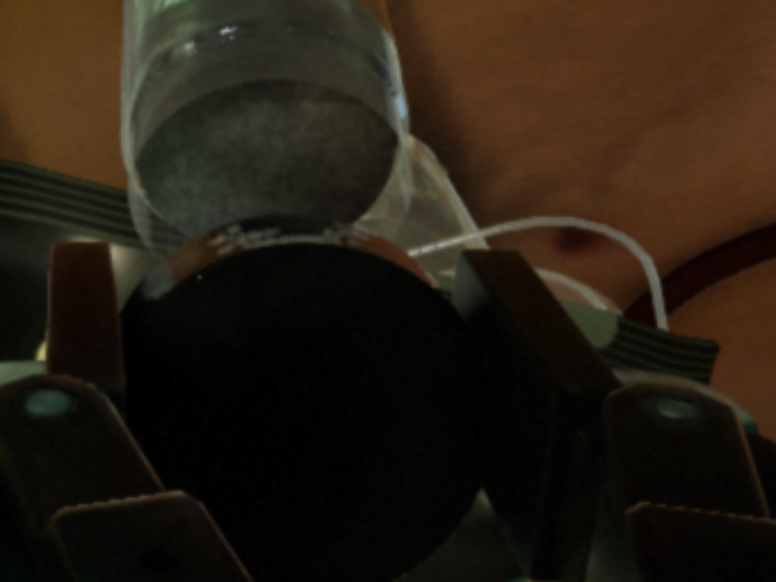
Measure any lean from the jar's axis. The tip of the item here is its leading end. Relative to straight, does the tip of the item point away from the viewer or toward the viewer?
away
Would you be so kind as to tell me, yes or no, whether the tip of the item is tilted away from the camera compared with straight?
Yes
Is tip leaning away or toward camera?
away
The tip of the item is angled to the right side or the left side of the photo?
It is angled to the left side.
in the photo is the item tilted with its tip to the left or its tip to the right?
left
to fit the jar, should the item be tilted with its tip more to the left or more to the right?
right
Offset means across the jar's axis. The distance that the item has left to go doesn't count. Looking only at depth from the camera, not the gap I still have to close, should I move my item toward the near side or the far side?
Toward the near side.
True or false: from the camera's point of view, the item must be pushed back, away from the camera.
False
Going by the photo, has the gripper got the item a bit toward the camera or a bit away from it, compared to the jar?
A bit away from the camera, 2 mm.
